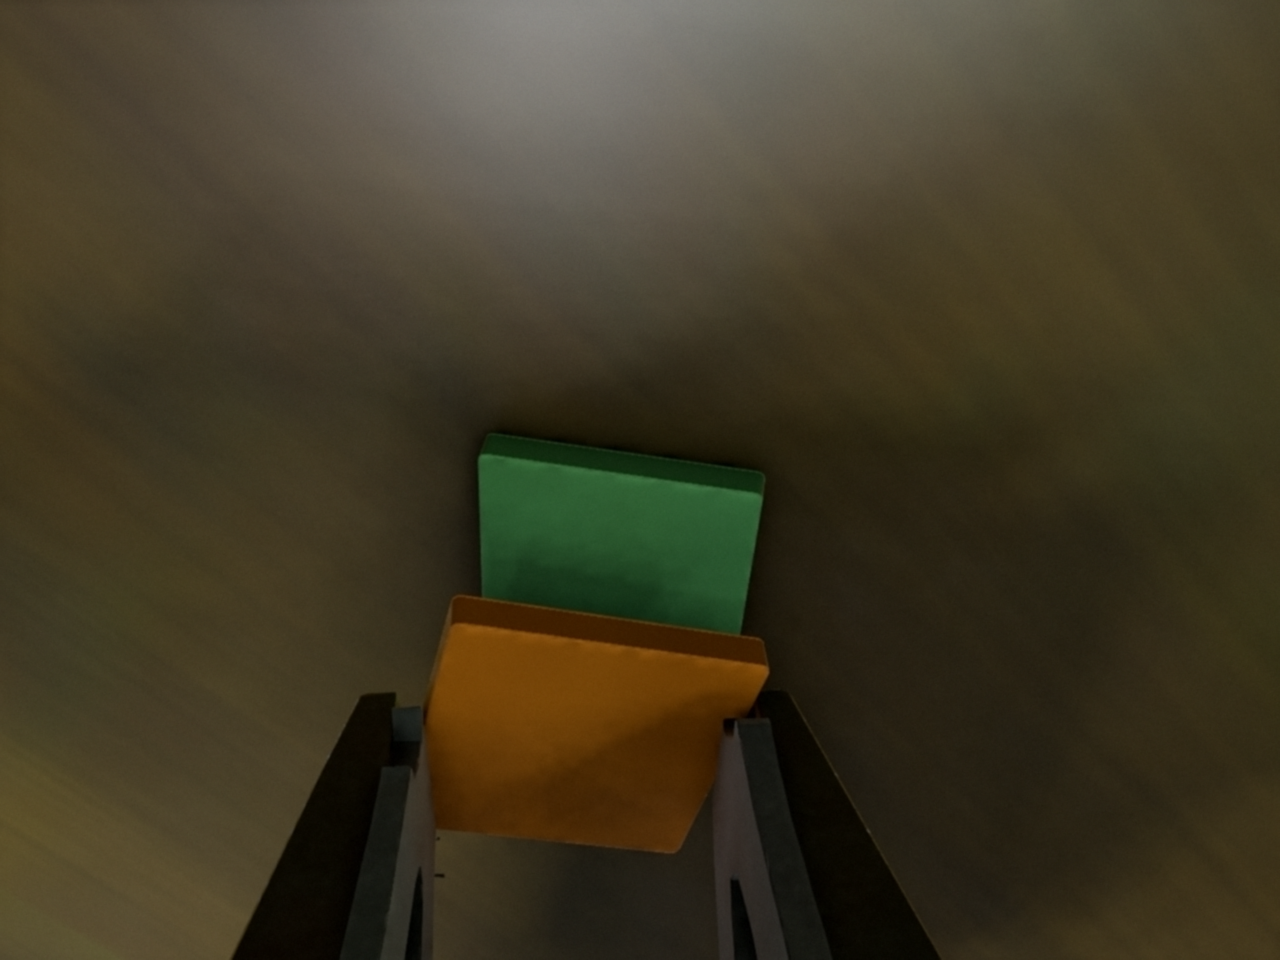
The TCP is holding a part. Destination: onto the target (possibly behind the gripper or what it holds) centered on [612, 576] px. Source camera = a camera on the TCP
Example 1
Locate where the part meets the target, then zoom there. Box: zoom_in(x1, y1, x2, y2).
zoom_in(140, 330, 770, 960)
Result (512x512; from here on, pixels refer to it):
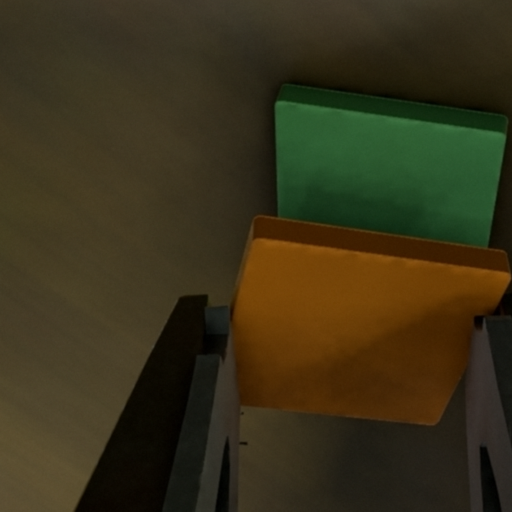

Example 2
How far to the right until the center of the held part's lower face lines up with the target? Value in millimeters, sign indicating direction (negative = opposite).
0.4

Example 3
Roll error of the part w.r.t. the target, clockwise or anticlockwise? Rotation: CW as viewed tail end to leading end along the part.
clockwise

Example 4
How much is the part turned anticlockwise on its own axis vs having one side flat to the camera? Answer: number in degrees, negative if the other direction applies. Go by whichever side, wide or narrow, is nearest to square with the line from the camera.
-16

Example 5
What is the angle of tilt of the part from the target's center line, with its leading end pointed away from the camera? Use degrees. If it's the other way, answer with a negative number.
4

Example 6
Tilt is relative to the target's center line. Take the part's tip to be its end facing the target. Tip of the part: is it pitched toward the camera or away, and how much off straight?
Away, 4°

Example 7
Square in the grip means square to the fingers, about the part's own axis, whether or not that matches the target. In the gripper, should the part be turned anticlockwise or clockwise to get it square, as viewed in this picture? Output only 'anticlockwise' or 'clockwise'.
anticlockwise

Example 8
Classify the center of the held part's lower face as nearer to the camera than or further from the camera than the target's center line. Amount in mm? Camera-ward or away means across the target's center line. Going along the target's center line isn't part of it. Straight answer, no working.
0.1 mm nearer

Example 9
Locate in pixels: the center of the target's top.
[383, 200]

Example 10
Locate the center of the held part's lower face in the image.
[352, 316]

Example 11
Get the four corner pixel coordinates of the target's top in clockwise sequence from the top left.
[273, 100], [507, 134], [481, 287], [278, 255]

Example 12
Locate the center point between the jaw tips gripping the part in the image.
[353, 329]

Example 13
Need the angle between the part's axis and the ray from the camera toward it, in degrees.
50

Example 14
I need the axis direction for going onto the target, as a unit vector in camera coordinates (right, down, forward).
[0.15, -0.65, 0.74]

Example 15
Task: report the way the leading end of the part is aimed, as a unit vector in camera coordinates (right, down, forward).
[-0.08, -0.64, 0.76]

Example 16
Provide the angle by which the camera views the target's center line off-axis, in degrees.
47

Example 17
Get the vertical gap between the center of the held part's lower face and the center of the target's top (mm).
16.7

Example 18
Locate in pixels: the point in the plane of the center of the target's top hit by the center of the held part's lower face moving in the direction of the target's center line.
[380, 198]

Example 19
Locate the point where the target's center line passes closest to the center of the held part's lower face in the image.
[356, 317]
